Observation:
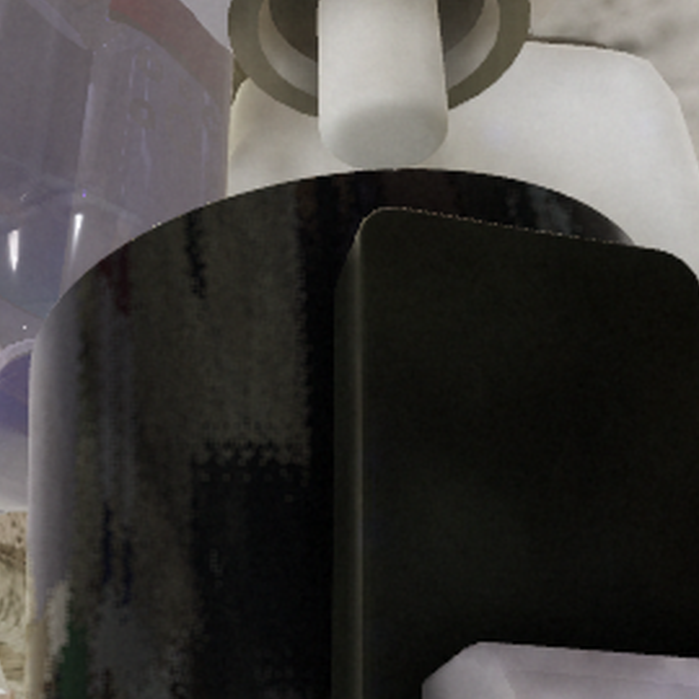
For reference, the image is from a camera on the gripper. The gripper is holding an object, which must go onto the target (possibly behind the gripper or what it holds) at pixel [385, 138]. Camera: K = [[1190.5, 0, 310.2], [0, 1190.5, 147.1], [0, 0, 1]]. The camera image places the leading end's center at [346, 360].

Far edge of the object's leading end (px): [356, 486]
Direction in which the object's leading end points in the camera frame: [-0.12, -0.77, 0.63]
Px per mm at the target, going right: 10.9
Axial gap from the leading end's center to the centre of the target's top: 20 mm
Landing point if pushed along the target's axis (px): [340, 170]
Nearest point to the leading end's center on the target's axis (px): [396, 332]
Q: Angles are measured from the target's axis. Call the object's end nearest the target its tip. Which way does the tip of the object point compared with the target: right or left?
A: Left
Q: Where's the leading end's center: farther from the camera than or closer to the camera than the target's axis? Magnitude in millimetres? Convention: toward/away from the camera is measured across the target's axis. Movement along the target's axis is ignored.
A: 5 mm farther
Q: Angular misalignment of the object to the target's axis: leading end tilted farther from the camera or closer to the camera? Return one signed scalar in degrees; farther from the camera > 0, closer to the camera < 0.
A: 1
